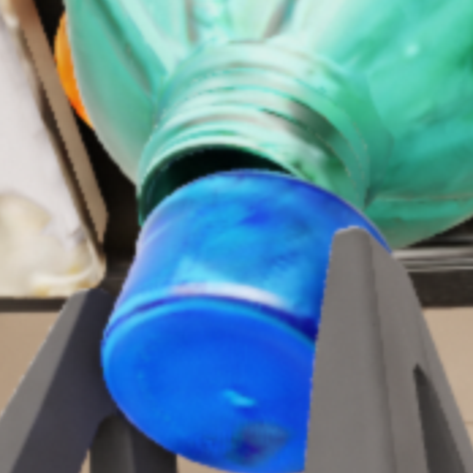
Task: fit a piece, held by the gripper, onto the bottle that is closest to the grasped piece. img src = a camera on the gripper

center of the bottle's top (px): [236, 228]
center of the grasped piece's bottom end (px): [269, 274]
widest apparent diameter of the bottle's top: 210 px
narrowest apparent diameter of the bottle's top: 154 px
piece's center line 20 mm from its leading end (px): [233, 393]
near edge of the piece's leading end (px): [306, 176]
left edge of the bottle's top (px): [136, 193]
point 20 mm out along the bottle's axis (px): [192, 341]
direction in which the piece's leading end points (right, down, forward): [0.19, -0.59, 0.78]
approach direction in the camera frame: [0.20, -0.59, 0.78]
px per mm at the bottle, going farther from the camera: 5.7
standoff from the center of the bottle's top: 1.7 mm
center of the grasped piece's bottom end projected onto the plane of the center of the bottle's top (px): [271, 266]
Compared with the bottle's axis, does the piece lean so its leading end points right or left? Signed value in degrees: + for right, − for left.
-1
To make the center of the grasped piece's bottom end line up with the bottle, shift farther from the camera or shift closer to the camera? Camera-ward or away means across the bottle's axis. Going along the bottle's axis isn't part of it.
closer
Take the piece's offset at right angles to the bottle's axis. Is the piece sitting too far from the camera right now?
Yes
